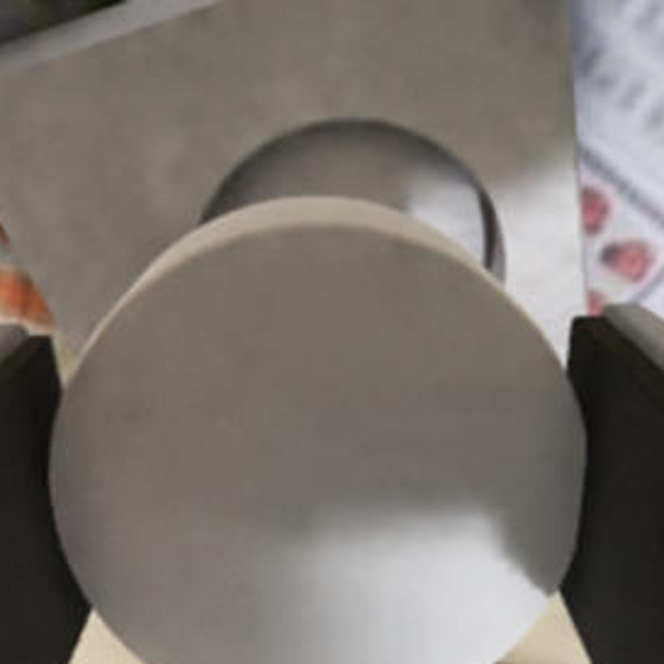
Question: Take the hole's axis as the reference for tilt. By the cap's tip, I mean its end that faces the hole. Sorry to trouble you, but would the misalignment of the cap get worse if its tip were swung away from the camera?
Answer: Yes
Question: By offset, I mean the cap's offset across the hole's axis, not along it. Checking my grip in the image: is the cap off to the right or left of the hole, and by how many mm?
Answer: Left, 5 mm
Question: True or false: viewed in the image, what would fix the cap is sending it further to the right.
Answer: True
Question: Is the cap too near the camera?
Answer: Yes
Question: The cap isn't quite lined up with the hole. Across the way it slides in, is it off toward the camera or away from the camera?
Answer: toward
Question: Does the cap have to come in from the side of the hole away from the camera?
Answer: No
